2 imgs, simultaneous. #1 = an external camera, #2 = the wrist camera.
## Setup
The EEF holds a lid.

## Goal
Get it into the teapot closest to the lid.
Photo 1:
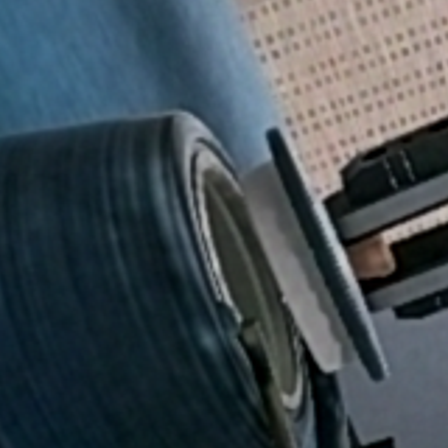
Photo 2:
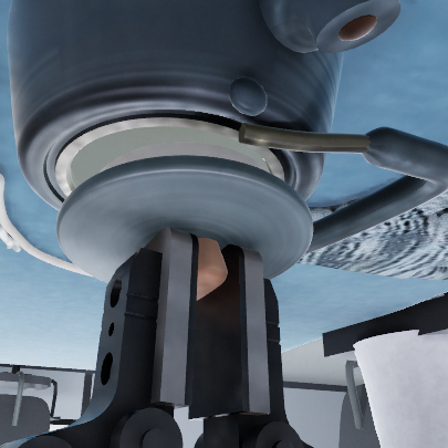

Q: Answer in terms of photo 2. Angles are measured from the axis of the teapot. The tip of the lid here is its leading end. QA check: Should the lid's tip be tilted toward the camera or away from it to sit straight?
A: The tip should be tilted 7.1° toward the camera.
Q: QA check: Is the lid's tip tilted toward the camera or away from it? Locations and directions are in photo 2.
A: The tip is tilted 7.1° away from the camera.
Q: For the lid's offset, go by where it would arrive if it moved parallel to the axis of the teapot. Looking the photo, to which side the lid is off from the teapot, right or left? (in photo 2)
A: Right
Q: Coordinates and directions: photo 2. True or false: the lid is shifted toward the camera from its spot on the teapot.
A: True
